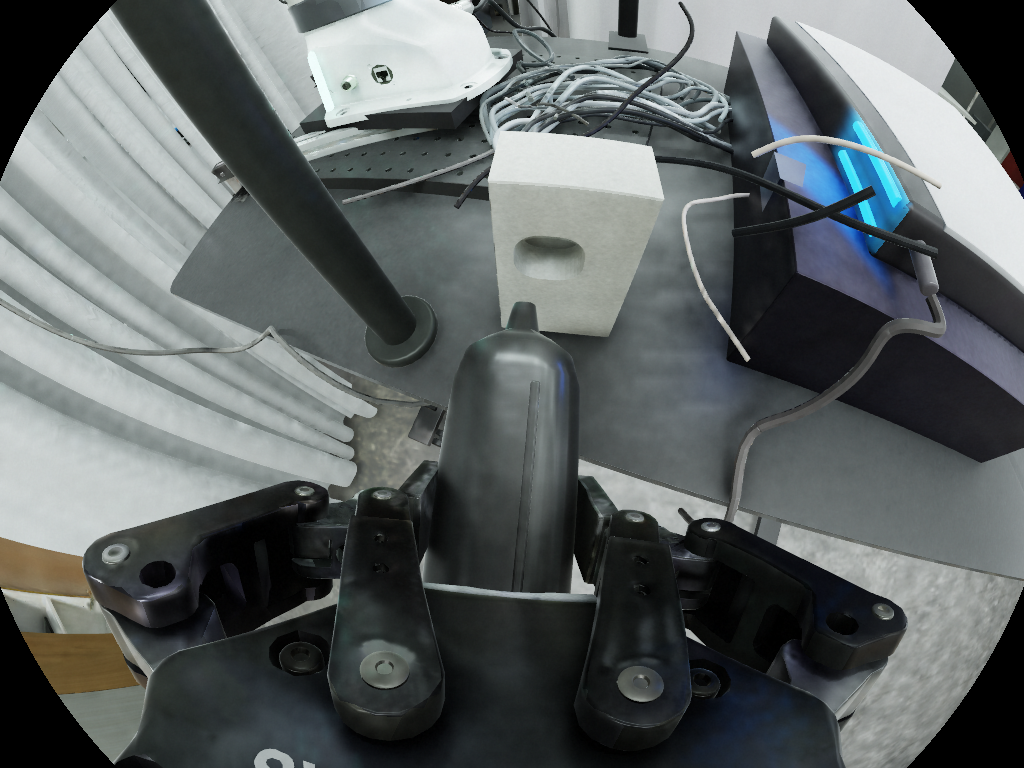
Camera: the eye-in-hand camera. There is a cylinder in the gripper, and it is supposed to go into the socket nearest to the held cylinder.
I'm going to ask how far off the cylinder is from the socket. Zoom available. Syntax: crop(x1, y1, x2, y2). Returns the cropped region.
crop(330, 160, 790, 620)
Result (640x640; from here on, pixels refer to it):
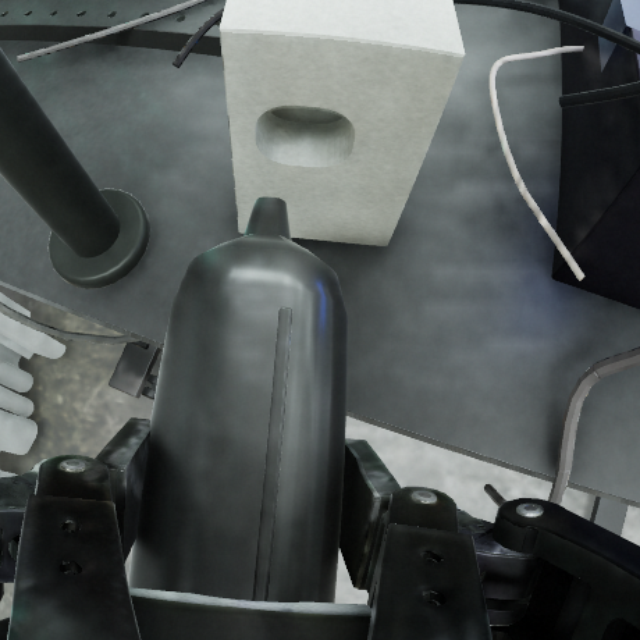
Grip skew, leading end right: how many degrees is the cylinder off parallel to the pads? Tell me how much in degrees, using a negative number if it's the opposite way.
0
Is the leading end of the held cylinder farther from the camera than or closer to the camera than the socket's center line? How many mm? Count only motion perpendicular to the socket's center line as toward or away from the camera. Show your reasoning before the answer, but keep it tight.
Leading end at [270, 205], socket at [304, 138]
Gap along the axis ≈ 29.0 mm
Pushed straight in, it lands at [279, 131]
Its miss has a component of 4.8 px closer to the camera
Scale that way ≈ 1.94 px/mm
Offset = 4.8 / 1.94 = 2.5 mm
Final answer: Closer, 2.5 mm
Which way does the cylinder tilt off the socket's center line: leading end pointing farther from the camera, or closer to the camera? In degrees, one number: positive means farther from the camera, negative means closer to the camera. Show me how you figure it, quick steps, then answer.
If it were straight, the cylinder would be seen about 58° from end-on
It's seen about 55° from end-on
Its rear end leans 58 - 55 = 3° closer to the camera, so its leading end points farther from the camera
Final answer: 3
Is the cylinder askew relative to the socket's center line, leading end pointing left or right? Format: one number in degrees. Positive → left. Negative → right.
1
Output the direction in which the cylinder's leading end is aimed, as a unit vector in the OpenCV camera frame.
[0.09, -0.91, 0.39]
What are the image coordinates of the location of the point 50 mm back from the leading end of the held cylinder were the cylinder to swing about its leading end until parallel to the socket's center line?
[251, 371]
